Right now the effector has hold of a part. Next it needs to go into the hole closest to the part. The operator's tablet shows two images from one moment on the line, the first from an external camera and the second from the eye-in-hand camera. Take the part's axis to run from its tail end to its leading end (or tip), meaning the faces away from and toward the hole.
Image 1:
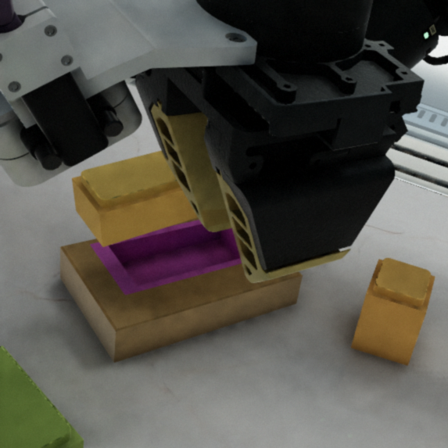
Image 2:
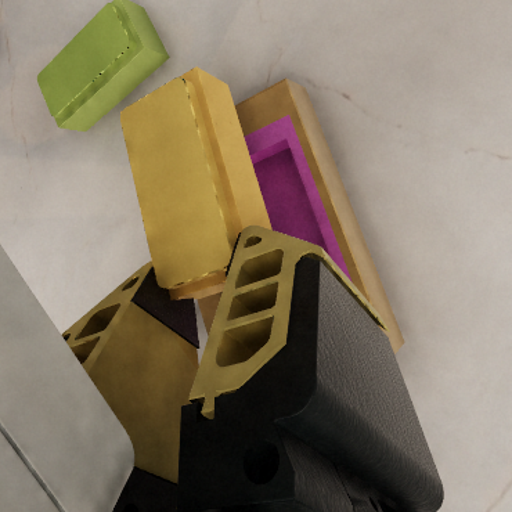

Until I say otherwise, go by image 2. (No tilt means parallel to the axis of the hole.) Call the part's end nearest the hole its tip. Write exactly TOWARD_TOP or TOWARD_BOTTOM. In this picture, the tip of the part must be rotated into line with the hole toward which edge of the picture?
TOWARD_TOP

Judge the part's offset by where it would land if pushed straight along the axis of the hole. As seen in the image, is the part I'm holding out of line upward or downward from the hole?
upward

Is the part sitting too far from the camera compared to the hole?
Yes

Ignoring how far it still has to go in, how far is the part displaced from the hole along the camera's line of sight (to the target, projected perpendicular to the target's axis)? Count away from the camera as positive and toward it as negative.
+6.6 mm

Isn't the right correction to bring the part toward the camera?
Yes
